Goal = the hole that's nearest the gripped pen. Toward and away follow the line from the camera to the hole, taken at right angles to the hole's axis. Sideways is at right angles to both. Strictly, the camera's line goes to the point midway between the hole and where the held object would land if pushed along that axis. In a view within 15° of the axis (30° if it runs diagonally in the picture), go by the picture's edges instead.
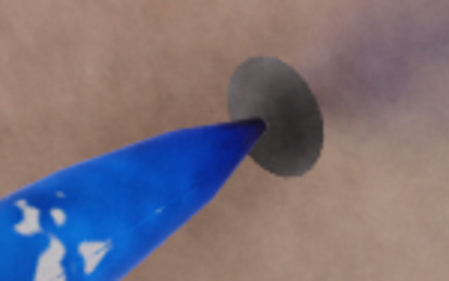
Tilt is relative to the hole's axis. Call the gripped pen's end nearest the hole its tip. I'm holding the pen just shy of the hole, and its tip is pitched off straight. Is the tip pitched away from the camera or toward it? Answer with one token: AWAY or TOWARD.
TOWARD
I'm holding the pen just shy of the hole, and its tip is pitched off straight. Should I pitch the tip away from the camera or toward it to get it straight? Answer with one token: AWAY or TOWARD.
AWAY
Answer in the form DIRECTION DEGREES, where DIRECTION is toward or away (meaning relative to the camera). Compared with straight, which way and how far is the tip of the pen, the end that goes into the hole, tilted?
toward 2
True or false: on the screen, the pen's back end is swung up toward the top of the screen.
False
